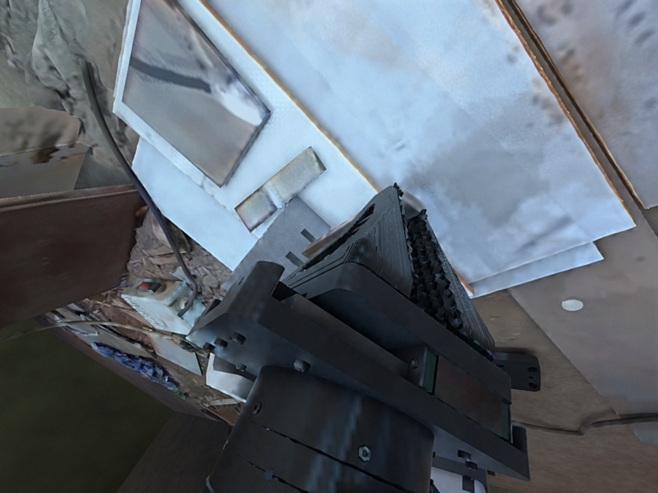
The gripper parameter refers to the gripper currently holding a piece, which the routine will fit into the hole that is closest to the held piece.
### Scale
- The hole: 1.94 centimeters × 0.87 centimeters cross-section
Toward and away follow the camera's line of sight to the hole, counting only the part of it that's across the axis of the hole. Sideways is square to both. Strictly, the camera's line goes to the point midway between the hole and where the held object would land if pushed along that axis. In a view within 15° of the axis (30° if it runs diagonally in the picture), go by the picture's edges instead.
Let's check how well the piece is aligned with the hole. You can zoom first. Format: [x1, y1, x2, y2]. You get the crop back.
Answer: [240, 210, 340, 310]
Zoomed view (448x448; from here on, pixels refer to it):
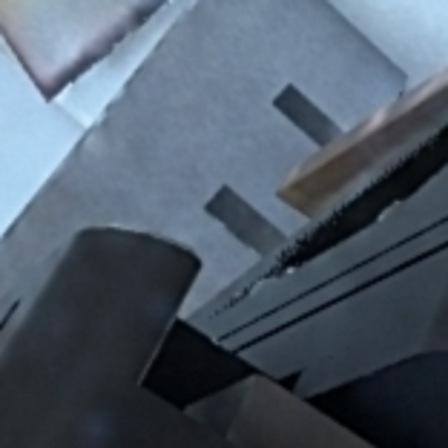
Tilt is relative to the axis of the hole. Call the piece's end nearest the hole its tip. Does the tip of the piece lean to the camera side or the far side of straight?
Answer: It leans to the far side, by 11.9°.
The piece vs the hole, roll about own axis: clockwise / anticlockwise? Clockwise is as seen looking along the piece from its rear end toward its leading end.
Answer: Anticlockwise
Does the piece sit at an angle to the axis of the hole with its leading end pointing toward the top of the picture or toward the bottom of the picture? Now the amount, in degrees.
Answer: Up, 2.1°
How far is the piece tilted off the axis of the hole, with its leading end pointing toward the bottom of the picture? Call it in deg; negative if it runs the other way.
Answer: -2.1
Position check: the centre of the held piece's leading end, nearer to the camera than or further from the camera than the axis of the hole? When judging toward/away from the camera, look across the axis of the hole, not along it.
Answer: Nearer
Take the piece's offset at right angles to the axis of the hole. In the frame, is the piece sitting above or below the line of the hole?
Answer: Below
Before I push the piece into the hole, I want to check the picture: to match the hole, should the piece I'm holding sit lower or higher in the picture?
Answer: higher
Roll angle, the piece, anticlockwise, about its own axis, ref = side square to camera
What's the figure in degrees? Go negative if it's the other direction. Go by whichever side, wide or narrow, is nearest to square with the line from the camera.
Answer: 29.8
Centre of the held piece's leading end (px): (323, 206)
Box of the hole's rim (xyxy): [202, 185, 292, 266]
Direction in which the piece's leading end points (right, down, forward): [-0.52, 0.30, 0.80]
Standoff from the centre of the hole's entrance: 23 mm
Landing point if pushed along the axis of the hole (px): (255, 253)
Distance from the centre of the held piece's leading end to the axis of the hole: 6 mm
